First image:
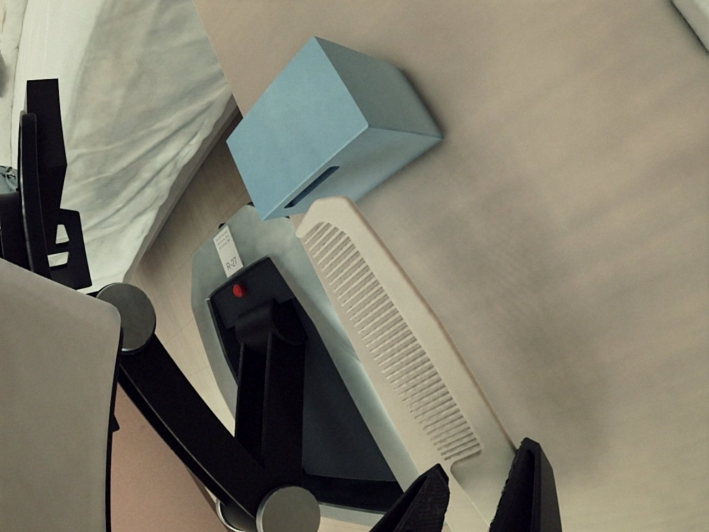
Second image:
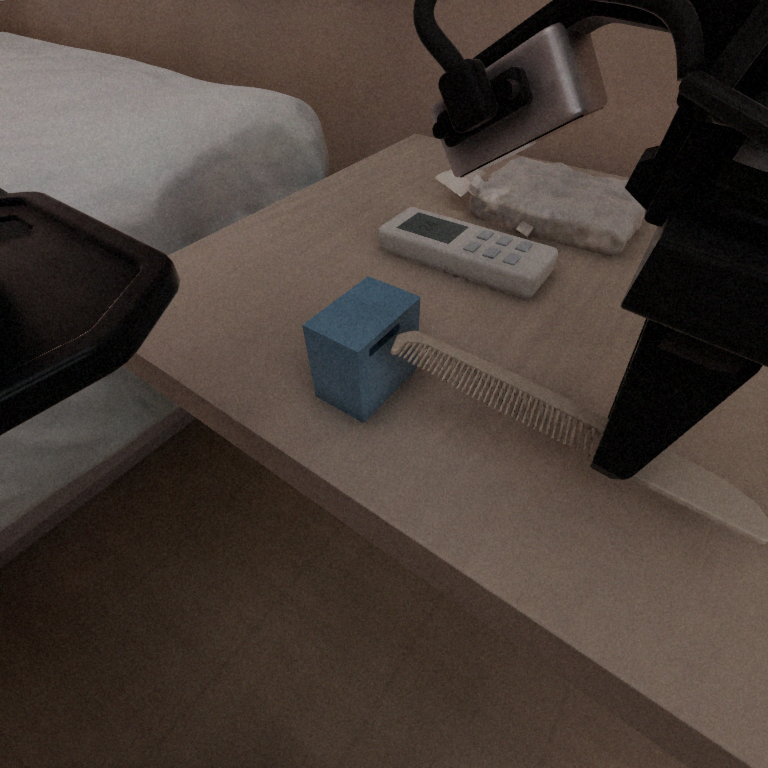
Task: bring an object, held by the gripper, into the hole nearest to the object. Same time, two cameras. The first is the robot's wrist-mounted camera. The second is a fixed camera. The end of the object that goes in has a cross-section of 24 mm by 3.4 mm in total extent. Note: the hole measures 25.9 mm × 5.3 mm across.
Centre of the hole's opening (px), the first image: [310, 188]
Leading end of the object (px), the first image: [315, 201]
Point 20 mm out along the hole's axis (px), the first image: [337, 242]
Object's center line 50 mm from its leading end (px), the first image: [400, 338]
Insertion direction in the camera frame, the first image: [-0.45, -0.89, 0.07]
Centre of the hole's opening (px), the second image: [384, 339]
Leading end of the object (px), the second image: [396, 336]
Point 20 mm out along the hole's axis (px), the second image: [418, 355]
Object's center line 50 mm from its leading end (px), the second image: [488, 384]
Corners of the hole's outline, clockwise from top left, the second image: [368, 349], [399, 322], [399, 330], [369, 357]
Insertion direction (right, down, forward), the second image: [-0.81, -0.41, 0.42]
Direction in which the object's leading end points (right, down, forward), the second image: [-0.82, -0.46, 0.33]
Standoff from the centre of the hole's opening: 6 mm
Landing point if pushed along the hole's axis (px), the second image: [387, 332]
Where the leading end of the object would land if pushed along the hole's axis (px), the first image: [307, 185]

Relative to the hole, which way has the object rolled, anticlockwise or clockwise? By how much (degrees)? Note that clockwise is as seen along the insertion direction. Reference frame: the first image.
Clockwise, 8.9°

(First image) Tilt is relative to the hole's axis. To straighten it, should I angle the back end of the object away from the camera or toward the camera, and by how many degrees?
Toward the camera, 3.3 degrees

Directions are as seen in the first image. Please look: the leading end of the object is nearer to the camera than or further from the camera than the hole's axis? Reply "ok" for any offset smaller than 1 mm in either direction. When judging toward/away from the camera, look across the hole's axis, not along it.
Nearer

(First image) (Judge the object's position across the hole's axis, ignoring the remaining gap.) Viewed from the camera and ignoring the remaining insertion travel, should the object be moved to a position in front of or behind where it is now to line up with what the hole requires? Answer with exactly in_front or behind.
behind

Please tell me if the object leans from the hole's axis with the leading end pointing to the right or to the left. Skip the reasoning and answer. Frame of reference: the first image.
Left

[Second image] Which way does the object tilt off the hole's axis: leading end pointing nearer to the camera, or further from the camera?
Nearer

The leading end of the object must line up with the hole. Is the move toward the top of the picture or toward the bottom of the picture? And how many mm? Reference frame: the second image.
Down, 4 mm

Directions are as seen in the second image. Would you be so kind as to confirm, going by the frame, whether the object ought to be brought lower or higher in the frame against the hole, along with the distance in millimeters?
Lower, 4 mm
